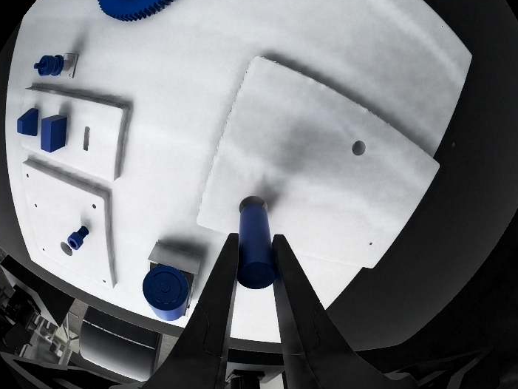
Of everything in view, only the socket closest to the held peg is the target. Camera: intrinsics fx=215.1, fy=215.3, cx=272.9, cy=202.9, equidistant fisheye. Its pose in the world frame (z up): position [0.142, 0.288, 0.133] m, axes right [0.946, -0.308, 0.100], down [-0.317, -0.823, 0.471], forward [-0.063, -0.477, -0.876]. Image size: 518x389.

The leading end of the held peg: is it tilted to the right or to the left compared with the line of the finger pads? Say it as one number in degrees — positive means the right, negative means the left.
1
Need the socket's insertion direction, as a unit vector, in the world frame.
[0.00, 0.00, -1.00]
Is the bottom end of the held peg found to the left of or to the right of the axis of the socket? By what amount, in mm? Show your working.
Leading end at [253, 215], socket at [253, 208]
Gap along the axis ≈ 5.1 mm
Pushed straight in, it lands at [253, 211]
Its miss has a component of 0.2 px to the right
Scale that way ≈ 1.65 px/mm
Offset = 0.2 / 1.65 = 0.1 mm
So: Right, 0.1 mm
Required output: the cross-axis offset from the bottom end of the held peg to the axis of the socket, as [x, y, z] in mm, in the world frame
[0.6, 2.0, 0.0]
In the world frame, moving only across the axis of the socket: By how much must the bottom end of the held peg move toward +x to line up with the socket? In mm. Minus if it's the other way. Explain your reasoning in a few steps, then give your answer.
Move to the right ≈ -0.1 mm, along [0.95, -0.32, 0.00]
Move further from the camera ≈ -2.1 mm, along [-0.32, -0.95, 0.00]
x: -0.1 × 0.95 + -2.1 × -0.32 = 0.6 mm
So: 0.6
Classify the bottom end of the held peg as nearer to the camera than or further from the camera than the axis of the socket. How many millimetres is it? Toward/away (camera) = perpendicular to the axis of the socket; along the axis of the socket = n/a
Further, 2.1 mm
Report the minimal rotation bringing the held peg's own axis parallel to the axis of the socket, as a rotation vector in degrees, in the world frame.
[1, 0, 0]
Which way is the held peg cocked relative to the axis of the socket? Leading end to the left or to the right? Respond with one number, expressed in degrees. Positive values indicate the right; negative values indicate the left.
0
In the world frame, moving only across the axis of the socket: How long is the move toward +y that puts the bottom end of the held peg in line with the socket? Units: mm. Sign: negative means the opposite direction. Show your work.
Move to the right ≈ -0.1 mm, along [0.95, -0.32, 0.00]
Move further from the camera ≈ -2.1 mm, along [-0.32, -0.95, 0.00]
y: -0.1 × -0.32 + -2.1 × -0.95 = 2.0 mm
So: 2.0
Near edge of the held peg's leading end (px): [253, 203]
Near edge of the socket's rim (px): [252, 195]
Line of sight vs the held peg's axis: 30 degrees
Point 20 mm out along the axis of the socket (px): [254, 227]
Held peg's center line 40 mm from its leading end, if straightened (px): [256, 263]
